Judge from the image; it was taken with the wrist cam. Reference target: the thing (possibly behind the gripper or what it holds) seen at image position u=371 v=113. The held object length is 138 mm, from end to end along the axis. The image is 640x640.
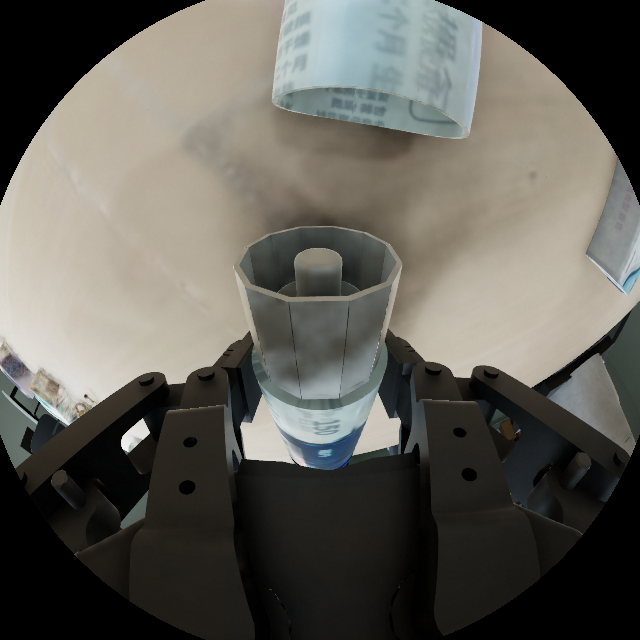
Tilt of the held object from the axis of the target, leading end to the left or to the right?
Left
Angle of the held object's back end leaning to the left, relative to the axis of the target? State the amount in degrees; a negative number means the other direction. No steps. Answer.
-6
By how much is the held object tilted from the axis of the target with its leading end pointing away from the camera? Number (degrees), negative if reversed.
-1
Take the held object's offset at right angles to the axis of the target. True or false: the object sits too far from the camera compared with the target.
False
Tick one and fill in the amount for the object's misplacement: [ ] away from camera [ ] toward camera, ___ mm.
Toward camera, 10 mm
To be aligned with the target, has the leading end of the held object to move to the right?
Yes
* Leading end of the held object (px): (317, 251)
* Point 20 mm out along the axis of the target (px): (359, 186)
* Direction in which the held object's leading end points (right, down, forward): [-0.01, -0.74, -0.67]
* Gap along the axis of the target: 36 mm
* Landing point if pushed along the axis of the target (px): (335, 99)
